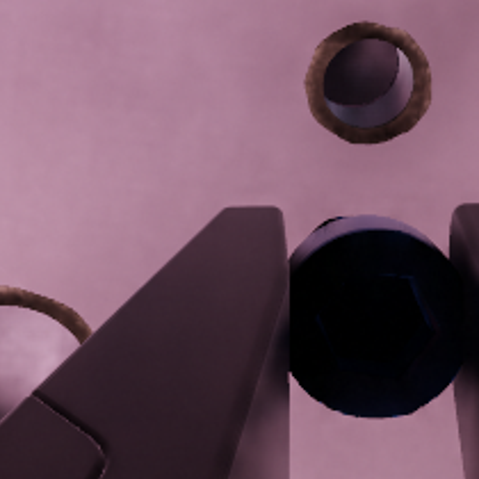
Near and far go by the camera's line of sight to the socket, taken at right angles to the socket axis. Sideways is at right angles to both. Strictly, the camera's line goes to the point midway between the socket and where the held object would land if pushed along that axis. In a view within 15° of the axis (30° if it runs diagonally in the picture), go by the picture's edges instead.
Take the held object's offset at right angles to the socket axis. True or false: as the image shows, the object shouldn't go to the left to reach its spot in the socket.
True
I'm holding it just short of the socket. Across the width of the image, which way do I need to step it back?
To the right.
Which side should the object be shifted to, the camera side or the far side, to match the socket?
The camera side, 2.2 mm.
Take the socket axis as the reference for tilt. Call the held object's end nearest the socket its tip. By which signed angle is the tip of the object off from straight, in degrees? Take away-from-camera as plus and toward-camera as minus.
+13°
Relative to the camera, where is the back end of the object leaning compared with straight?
Toward the camera
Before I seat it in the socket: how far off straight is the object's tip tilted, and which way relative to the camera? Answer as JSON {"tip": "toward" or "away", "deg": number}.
{"tip": "away", "deg": 13}
